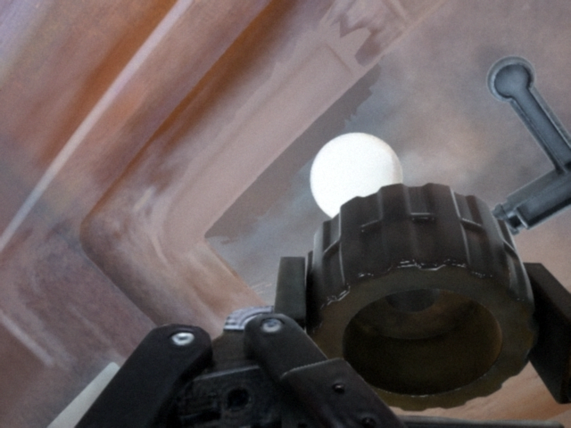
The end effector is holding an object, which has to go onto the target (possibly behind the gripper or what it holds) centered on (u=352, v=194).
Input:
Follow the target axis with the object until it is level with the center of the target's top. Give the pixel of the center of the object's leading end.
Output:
(407, 215)

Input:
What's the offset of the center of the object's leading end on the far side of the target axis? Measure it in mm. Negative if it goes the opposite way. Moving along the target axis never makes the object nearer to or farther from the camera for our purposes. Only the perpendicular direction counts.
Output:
6.2

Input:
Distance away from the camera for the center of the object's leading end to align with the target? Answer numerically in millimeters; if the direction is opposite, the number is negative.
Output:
-6.2

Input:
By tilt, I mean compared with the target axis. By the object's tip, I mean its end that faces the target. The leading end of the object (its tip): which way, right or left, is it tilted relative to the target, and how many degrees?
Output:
Left, 7°

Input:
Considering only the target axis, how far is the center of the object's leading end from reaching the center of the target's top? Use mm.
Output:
39.8 mm

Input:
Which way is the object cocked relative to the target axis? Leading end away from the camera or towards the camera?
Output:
towards

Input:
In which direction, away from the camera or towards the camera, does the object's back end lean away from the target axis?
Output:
away

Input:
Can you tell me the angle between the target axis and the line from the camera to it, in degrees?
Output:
21 degrees

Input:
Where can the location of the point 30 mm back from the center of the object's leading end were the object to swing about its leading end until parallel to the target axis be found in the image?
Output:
(409, 320)

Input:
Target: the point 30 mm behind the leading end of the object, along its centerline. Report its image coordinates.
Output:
(419, 342)

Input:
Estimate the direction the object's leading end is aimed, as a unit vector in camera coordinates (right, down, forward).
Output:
[0.08, -0.58, 0.81]

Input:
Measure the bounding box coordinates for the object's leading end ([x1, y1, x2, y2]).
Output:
[307, 180, 514, 334]

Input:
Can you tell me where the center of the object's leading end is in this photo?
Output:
(408, 265)

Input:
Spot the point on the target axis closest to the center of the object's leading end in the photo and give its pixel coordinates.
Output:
(341, 239)
